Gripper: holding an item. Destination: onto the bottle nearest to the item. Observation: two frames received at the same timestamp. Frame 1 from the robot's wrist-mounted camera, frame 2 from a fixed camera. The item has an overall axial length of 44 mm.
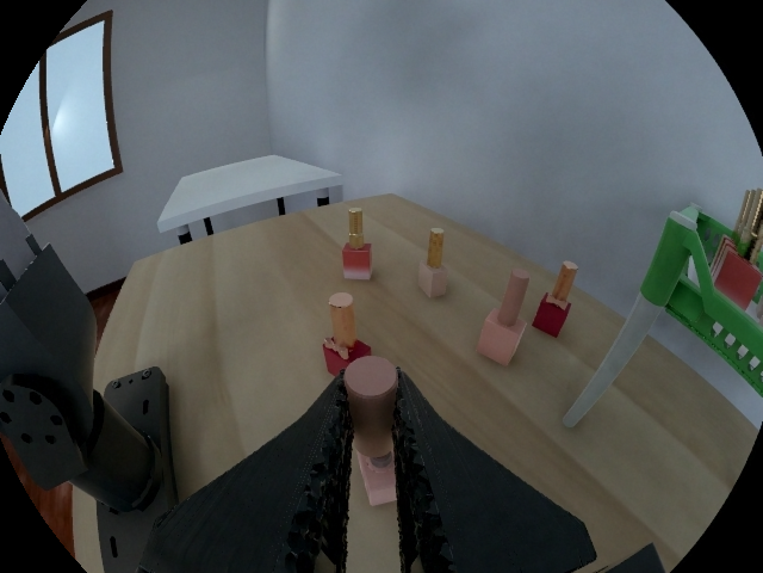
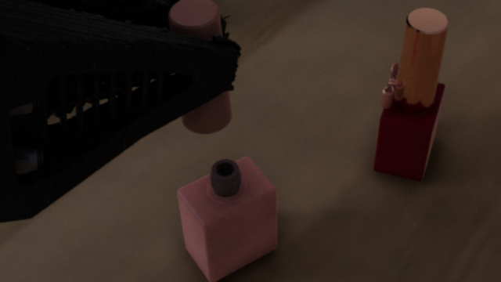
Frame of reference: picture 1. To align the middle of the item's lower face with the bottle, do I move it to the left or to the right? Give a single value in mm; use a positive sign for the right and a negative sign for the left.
2.6

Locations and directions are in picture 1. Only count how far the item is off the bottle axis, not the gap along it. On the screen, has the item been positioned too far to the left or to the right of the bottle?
It has been positioned too far to the left.

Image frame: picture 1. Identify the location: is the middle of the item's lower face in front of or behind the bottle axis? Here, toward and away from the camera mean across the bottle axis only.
in front

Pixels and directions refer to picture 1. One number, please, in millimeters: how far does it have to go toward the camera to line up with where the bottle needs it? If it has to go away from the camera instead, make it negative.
-4.3 mm

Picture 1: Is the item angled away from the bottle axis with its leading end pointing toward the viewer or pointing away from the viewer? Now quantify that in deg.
away, 1°

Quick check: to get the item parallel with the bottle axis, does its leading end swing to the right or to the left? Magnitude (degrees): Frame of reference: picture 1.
0°
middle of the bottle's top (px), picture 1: [380, 452]
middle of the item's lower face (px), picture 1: [374, 438]
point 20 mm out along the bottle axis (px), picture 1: [380, 435]
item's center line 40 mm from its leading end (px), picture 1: [371, 382]
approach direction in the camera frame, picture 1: [0.01, 0.83, 0.56]
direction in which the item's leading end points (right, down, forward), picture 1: [0.00, 0.82, 0.58]
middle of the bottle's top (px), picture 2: [225, 169]
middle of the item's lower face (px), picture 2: [206, 115]
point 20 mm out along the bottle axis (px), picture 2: [222, 130]
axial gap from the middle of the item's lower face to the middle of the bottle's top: 26.5 mm
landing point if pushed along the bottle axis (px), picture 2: [211, 167]
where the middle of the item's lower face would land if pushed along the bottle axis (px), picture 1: [375, 460]
